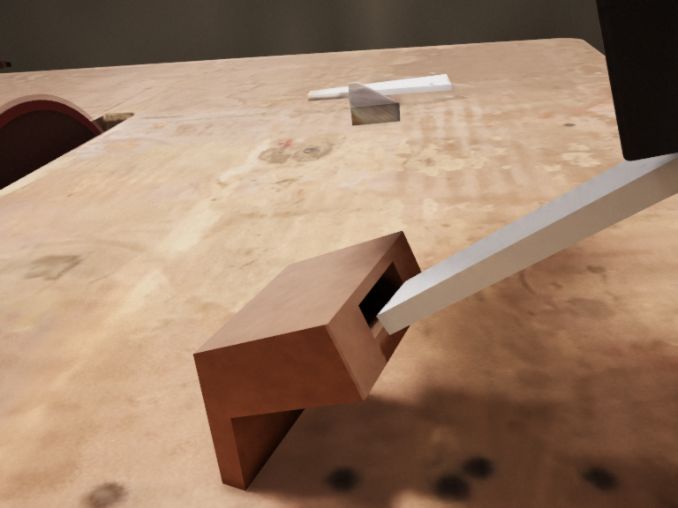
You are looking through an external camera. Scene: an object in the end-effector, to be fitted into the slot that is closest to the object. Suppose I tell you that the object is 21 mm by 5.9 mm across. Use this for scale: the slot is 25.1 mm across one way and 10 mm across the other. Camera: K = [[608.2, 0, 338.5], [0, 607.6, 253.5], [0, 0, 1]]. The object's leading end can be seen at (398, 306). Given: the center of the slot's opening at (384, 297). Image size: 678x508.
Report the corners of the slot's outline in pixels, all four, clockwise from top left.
(392, 261), (406, 291), (374, 338), (358, 305)
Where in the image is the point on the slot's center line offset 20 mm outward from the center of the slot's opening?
(451, 281)
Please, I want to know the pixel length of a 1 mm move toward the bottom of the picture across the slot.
3.7
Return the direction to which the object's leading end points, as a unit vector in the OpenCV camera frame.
[-0.69, 0.44, 0.57]
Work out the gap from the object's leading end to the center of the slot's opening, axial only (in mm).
3.9 mm
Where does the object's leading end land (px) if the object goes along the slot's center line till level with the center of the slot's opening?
(385, 309)
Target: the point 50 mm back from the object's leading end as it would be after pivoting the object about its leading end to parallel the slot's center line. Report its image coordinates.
(594, 263)
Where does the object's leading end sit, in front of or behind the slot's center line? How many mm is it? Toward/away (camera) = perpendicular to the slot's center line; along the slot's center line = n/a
In front, 0.7 mm
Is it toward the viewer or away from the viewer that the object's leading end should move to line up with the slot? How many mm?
Away, 0.7 mm
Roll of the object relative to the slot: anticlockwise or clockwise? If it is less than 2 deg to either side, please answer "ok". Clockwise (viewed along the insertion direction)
Clockwise
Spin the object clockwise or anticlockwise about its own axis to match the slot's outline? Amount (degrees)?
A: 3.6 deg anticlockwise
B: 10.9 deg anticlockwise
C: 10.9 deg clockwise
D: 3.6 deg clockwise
A
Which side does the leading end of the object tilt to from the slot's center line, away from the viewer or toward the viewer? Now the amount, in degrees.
Away, 4.7 deg
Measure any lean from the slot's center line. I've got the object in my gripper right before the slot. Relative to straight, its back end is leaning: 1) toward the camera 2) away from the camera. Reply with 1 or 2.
1
